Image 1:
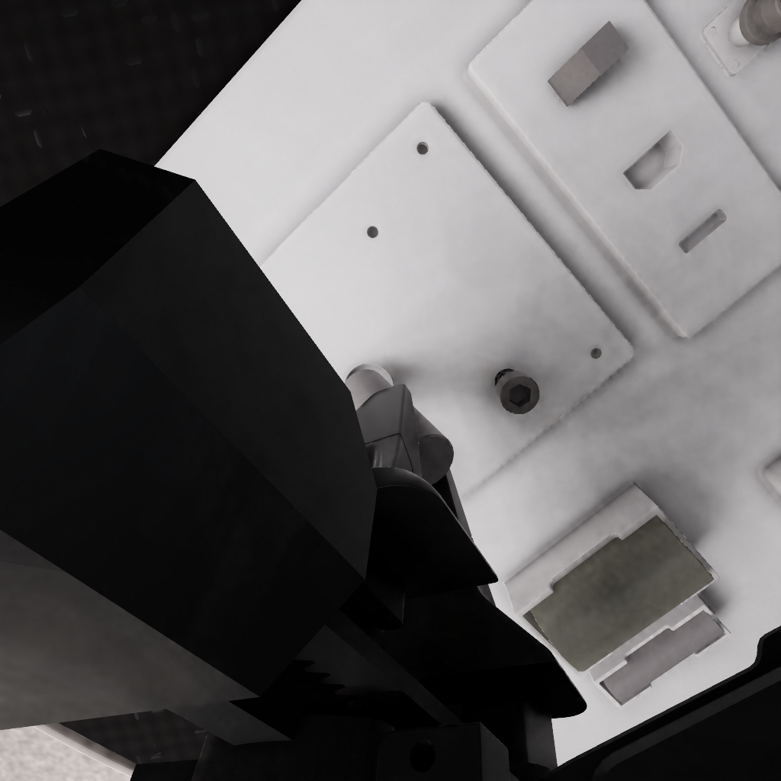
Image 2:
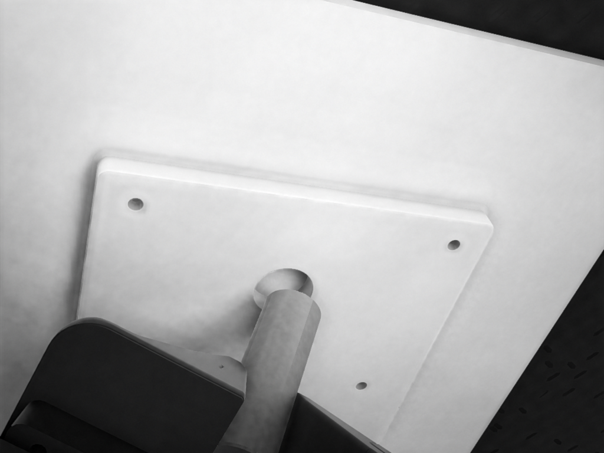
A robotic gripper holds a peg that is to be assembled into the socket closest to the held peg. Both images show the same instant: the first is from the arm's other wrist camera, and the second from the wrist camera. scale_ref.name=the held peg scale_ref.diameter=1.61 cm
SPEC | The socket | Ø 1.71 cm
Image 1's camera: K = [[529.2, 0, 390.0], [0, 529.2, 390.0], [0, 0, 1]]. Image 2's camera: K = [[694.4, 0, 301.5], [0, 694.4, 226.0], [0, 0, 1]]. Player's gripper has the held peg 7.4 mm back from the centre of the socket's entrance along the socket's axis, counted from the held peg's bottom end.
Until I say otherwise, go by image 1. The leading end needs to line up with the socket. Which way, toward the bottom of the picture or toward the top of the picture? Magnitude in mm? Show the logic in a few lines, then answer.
Leading end at [363, 390], socket at [368, 387]
Gap along the axis ≈ 7.4 mm
Pushed straight in, it lands at [364, 385]
Its miss has a component of 2.0 px toward the top of the picture
Scale that way ≈ 2.72 px/mm
Offset = 2.0 / 2.72 = 0.7 mm
Answer: Down, 0.7 mm
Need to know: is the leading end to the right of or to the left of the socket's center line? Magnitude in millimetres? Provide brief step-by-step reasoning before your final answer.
Leading end at [363, 390], socket at [368, 387]
Gap along the axis ≈ 7.4 mm
Pushed straight in, it lands at [364, 385]
Its miss has a component of 4.1 px to the left
Scale that way ≈ 2.81 px/mm
Offset = 4.1 / 2.81 = 1.5 mm
Answer: Left, 1.5 mm
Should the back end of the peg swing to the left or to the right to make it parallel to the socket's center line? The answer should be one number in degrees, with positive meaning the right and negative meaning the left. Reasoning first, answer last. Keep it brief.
Leading end at [363, 390]
30 mm back along its center line: [398, 429]
If it were straight, that would be at [357, 417]
The difference has a component of 40.6 px to the right
At about 3.44 px/mm, that's 40.6 / 3.44 = 11.8 mm
Its back end leans asin(11.8 / 30) = 23° that way, so its leading end points to the left
Answer: -23
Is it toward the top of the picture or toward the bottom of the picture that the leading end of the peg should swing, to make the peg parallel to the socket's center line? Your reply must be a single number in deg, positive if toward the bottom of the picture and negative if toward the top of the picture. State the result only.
+9
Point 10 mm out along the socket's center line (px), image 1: [367, 394]
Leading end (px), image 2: [293, 308]
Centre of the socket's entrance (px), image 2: [283, 291]
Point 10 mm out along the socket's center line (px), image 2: [289, 316]
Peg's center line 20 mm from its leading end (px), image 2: [273, 364]
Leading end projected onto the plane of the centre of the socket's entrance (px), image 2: [289, 290]
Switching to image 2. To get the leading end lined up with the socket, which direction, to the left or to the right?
Left
